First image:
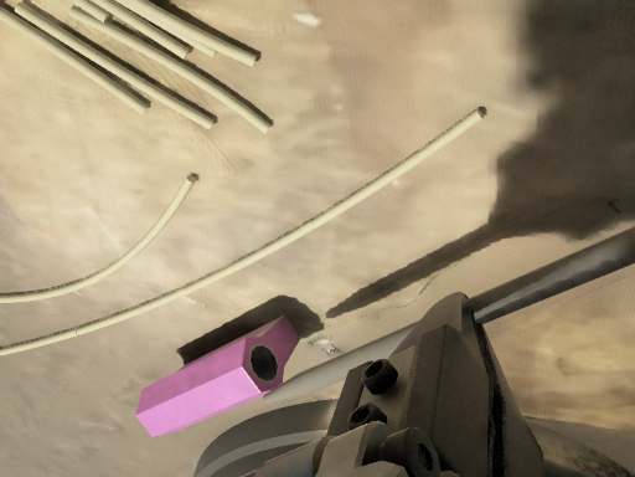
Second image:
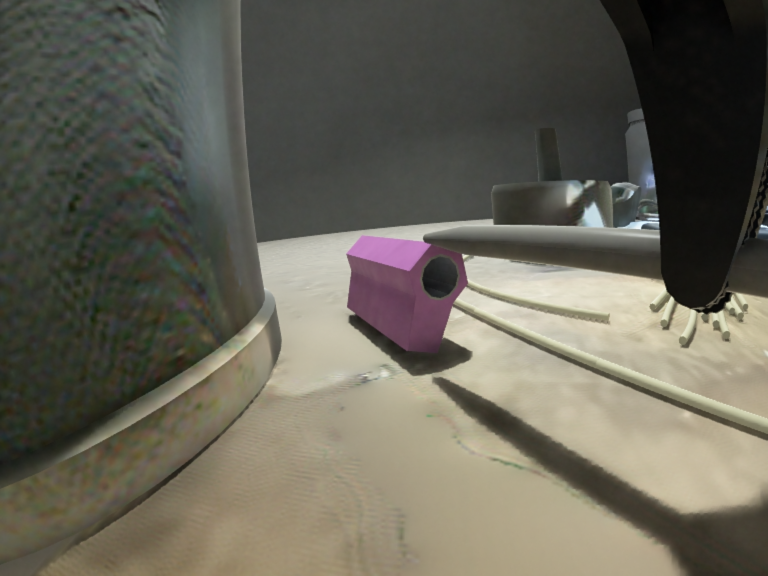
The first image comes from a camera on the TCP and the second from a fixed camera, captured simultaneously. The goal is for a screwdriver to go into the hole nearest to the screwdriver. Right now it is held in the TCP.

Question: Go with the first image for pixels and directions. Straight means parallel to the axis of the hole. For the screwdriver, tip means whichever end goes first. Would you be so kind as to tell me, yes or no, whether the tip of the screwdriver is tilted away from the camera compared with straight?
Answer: Yes

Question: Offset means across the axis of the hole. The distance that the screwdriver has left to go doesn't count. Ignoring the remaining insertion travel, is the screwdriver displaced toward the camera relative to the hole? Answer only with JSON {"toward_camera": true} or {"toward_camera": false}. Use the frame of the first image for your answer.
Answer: {"toward_camera": true}

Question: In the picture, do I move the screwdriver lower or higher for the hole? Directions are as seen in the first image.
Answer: Move it higher in the picture.

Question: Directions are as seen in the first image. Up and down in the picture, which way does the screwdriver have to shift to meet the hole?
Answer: Up
